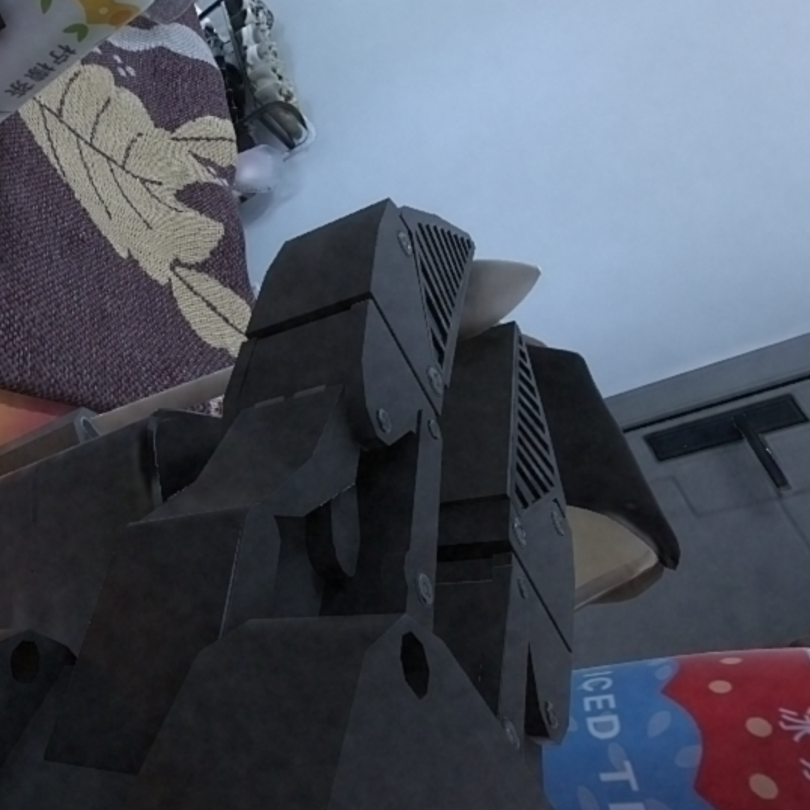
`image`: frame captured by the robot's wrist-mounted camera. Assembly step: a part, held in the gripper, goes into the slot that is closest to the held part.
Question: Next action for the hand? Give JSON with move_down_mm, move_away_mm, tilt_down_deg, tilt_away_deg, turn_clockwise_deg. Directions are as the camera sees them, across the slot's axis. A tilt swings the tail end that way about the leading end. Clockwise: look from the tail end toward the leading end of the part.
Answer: {"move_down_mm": 0.1, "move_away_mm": 1.8, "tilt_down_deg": -3, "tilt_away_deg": 4, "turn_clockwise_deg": 0}

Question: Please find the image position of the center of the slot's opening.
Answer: (90, 430)

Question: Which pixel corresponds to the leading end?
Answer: (96, 427)

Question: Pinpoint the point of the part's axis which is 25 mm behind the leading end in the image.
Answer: (145, 410)

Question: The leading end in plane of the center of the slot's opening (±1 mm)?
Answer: No

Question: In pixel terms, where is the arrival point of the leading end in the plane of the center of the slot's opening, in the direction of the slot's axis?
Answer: (87, 431)

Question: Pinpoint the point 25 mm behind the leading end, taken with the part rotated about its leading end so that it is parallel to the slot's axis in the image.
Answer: (146, 405)

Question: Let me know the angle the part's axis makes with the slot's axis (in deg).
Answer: 5

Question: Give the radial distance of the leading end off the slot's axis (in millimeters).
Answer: 1.8
